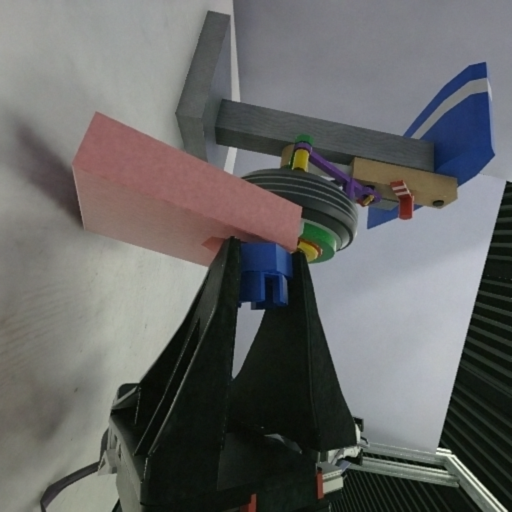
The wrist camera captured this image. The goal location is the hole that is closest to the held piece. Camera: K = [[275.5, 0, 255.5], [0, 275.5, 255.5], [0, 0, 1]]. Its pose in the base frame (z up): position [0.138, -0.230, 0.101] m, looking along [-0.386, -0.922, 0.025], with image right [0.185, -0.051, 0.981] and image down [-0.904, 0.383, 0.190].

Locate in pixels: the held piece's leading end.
[256, 254]

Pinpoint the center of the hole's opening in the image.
[232, 249]

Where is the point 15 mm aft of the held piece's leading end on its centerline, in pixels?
[256, 285]

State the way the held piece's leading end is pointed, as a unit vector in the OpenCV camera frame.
[-0.01, -0.94, 0.33]

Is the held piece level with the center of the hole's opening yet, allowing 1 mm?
no

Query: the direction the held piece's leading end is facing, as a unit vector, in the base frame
[0.72, -0.67, -0.18]

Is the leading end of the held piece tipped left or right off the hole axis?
left

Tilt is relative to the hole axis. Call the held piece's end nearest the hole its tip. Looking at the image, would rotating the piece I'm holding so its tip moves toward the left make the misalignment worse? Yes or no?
Yes

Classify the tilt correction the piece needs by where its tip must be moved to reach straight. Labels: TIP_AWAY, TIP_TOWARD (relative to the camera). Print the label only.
TIP_TOWARD

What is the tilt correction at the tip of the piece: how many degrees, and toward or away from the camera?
2° toward the camera

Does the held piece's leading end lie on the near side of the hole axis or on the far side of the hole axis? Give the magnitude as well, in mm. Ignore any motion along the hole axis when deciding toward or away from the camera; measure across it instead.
near side, 21 mm

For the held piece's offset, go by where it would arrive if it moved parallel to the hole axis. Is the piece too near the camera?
Yes

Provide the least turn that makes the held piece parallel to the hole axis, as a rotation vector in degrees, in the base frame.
[-7, -8, 2]

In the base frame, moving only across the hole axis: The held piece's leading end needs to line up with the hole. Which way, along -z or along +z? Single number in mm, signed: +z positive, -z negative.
-13
